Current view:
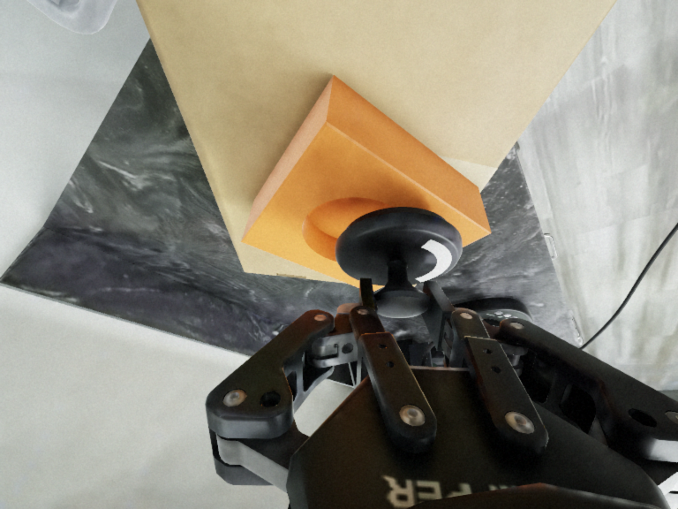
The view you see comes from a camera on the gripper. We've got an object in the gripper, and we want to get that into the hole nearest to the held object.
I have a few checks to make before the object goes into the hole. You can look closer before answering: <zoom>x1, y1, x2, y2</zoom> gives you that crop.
<zoom>210, 50, 600, 440</zoom>
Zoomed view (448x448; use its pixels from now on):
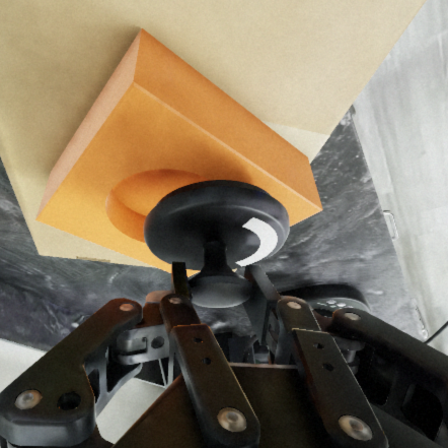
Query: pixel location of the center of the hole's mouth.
(166, 213)
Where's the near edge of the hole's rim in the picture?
(162, 168)
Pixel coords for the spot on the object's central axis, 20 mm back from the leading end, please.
(214, 251)
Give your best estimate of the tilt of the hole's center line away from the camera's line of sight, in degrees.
53
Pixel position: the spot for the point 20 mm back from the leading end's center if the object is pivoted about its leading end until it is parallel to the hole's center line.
(214, 250)
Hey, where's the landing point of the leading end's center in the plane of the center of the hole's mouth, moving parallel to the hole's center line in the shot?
(211, 198)
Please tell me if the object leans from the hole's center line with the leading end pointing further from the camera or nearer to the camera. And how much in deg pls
3° nearer
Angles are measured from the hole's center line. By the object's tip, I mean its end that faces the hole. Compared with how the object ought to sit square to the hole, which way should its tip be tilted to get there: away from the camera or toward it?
Away from the camera
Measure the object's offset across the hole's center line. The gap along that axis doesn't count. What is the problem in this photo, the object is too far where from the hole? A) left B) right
B
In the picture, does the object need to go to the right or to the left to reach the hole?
It needs to go to the left.
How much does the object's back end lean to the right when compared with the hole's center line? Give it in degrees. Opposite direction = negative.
1
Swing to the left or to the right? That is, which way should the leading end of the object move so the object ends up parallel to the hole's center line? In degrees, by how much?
1° right
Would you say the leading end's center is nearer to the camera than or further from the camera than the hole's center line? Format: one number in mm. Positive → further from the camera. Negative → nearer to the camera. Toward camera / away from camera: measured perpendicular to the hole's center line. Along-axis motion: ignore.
-13.6
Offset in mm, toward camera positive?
13.6 mm
